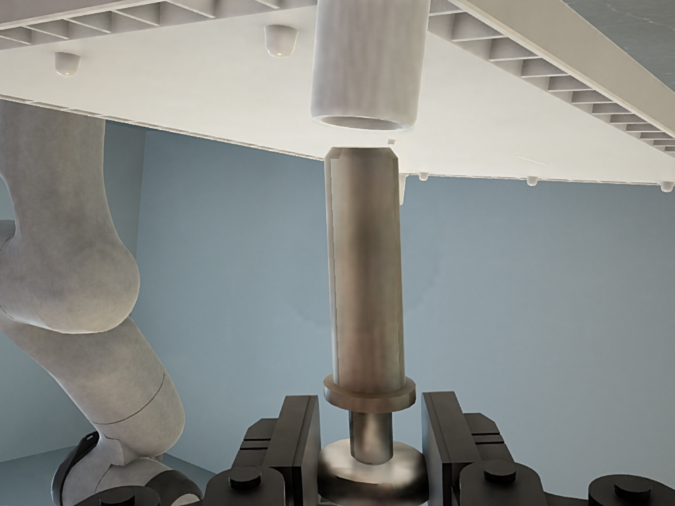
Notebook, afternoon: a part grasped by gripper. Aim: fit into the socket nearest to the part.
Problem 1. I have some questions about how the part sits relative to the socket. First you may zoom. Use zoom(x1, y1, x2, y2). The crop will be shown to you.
zoom(240, 40, 620, 420)
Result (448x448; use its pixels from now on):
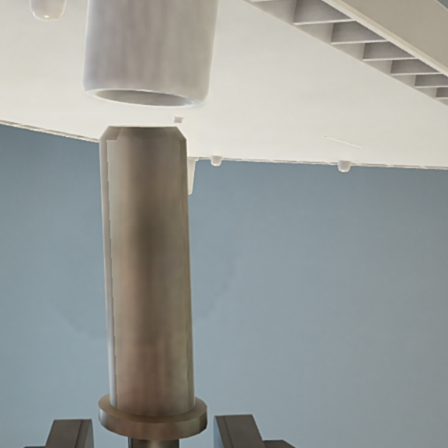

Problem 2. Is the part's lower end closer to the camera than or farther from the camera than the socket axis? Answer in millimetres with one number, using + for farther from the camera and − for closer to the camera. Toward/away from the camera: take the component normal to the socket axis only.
-1.8

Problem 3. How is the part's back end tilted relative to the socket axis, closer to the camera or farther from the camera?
Farther

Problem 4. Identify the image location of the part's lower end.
(142, 123)

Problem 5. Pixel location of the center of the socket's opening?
(144, 98)

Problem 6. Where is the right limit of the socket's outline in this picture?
(192, 102)

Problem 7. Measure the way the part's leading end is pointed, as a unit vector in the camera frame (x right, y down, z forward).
[-0.01, -0.97, -0.24]

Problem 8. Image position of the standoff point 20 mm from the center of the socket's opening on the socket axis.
(132, 223)

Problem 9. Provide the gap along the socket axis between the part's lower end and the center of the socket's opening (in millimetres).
4.2 mm

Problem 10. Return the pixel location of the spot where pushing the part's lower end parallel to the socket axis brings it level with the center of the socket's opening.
(144, 96)

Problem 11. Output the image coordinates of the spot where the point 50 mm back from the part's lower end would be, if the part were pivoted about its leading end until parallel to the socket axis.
(112, 437)
